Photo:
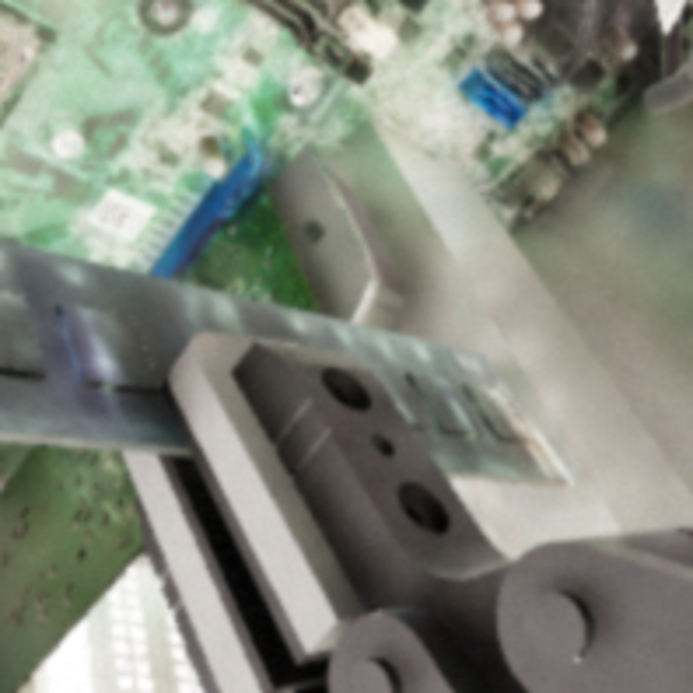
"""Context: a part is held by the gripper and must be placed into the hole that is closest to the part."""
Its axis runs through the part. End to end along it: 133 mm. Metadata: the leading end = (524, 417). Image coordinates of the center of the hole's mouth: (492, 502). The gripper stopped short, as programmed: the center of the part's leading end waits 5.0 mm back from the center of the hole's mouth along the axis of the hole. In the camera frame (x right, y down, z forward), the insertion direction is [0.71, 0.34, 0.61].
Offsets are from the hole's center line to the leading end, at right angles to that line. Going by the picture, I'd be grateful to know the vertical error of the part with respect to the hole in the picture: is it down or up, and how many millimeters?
Up, 15.9 mm
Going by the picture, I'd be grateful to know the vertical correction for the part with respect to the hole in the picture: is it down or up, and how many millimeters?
Down, 15.9 mm
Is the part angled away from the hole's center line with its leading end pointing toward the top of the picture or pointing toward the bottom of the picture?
Up
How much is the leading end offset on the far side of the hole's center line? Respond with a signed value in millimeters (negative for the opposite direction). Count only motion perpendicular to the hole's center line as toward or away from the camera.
-5.2
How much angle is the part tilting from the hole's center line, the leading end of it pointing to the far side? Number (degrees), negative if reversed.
7
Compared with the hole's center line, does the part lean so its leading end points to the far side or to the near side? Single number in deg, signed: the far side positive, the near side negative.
7
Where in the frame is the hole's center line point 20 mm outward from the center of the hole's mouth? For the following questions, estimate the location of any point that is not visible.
(414, 478)
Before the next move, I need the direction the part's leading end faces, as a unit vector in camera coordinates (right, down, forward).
[0.68, 0.19, 0.71]
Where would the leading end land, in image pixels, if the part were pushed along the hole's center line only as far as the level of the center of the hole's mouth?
(542, 424)
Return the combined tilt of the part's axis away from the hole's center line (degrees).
10°
